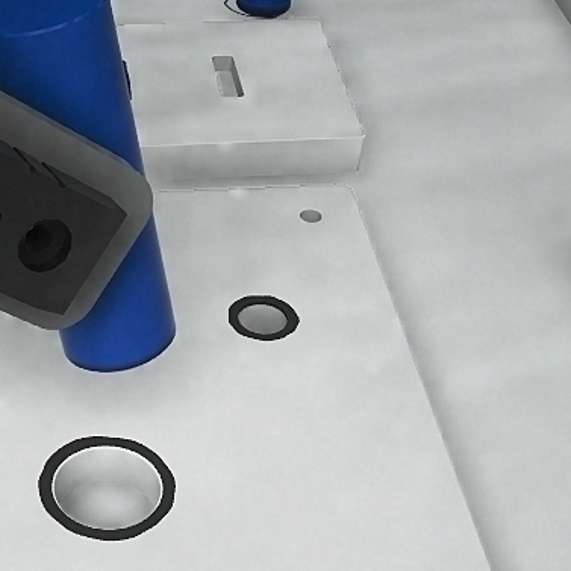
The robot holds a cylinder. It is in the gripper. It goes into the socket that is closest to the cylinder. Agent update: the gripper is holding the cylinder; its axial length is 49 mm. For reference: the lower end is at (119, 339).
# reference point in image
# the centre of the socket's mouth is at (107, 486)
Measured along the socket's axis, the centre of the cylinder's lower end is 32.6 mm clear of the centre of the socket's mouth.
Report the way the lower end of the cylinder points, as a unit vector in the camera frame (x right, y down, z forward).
[0.21, 0.76, 0.62]
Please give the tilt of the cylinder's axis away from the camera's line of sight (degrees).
55°
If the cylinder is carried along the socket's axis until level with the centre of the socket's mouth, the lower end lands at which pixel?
(113, 494)
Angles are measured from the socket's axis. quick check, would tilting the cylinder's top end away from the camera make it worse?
yes
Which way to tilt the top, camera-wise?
Toward the camera.
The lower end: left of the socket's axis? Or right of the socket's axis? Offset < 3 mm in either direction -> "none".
none
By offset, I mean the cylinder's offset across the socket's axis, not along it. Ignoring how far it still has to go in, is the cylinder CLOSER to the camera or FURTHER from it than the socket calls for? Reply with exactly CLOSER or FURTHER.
CLOSER
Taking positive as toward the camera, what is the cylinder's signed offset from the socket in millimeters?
+1.6 mm
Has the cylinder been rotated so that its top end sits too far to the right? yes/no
no
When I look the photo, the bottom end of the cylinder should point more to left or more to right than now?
left
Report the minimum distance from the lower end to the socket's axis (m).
0.0019 m
